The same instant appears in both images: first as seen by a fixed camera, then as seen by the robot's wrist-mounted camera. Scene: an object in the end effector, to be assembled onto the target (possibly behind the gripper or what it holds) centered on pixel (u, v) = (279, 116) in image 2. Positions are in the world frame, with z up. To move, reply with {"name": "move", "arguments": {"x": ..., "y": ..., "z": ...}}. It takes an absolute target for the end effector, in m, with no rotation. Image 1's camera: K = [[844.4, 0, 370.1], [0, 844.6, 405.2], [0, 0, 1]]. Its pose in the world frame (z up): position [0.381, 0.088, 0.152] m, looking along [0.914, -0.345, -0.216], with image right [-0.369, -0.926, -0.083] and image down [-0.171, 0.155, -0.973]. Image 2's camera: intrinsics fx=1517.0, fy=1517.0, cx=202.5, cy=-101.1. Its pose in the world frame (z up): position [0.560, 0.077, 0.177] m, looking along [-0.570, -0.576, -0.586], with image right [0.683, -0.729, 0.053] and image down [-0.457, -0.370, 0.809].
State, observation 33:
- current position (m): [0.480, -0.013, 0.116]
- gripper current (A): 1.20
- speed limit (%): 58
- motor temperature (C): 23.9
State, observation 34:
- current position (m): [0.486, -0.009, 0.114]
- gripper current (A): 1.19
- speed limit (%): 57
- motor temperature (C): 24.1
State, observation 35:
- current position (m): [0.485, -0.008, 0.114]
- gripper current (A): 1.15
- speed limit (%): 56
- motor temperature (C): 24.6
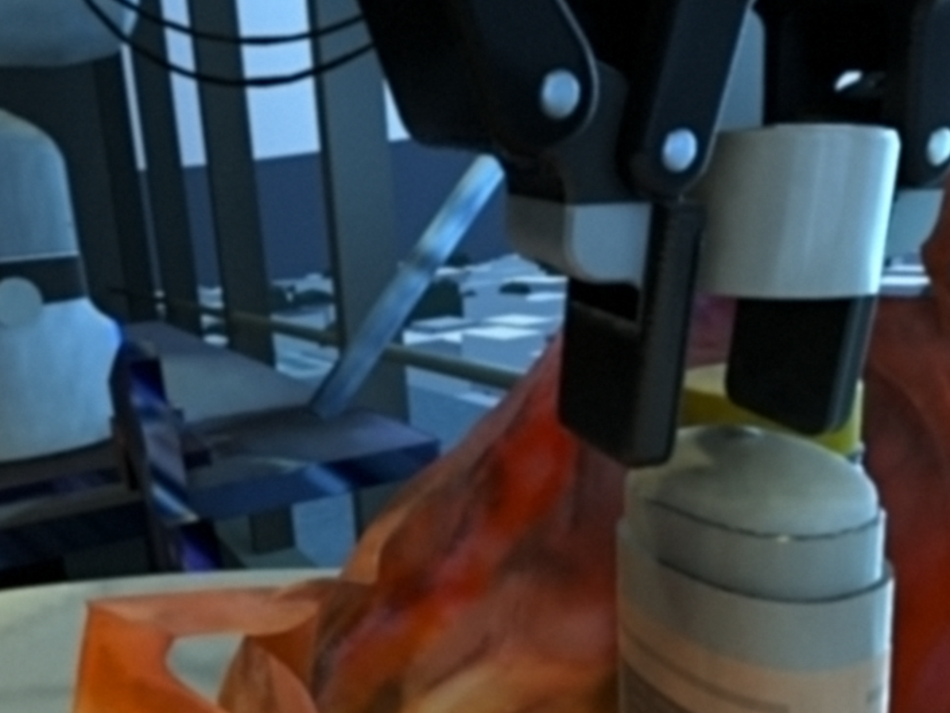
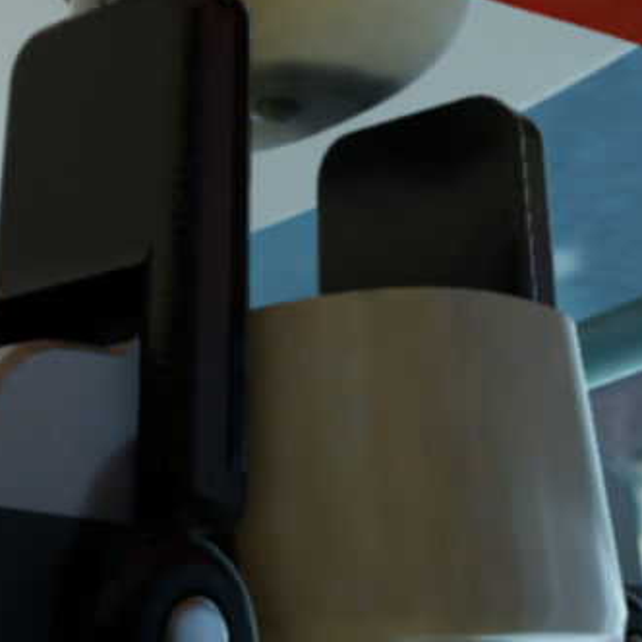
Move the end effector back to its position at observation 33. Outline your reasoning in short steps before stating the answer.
Now at [0.485, -0.008, 0.114]
Move by [-0.005, -0.005, 0.002]
x: 0.485 - 0.005 = 0.480
y: -0.008 - 0.005 = -0.013
z: 0.114 + 0.002 = 0.116
Answer: {"name": "move", "arguments": {"x": 0.480, "y": -0.013, "z": 0.116}}

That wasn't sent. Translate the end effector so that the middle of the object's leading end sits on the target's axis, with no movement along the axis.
{"name": "move", "arguments": {"x": 0.483, "y": -0.011, "z": 0.114}}

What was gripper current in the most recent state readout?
1.15 A
